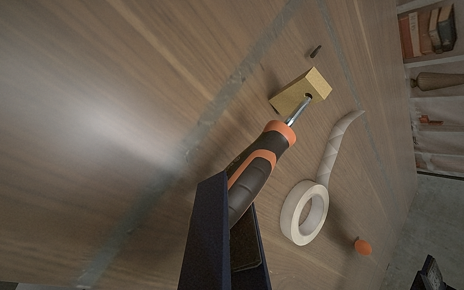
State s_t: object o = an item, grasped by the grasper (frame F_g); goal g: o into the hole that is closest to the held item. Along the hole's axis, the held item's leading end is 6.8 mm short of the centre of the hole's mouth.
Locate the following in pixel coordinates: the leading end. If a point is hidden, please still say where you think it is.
(307, 99)

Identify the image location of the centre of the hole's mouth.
(308, 96)

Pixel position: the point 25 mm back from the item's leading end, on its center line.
(295, 114)

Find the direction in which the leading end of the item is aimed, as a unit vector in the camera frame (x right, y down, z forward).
[0.64, -0.72, 0.27]

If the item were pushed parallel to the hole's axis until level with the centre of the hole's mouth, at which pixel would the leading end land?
(310, 95)

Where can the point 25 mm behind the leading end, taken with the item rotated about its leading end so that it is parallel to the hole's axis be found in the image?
(295, 115)

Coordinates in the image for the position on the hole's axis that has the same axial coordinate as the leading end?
(304, 100)

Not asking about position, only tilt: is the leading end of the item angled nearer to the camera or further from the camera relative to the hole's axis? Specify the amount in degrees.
0°

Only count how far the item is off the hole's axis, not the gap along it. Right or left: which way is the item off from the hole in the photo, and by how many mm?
Right, 1.7 mm

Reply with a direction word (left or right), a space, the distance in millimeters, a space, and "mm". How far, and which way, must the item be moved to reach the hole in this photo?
left 1.7 mm

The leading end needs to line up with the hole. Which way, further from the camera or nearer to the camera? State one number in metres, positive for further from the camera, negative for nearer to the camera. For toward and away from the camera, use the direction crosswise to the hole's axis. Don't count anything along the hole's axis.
0.0036

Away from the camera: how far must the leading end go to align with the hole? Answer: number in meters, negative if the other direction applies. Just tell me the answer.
0.0036
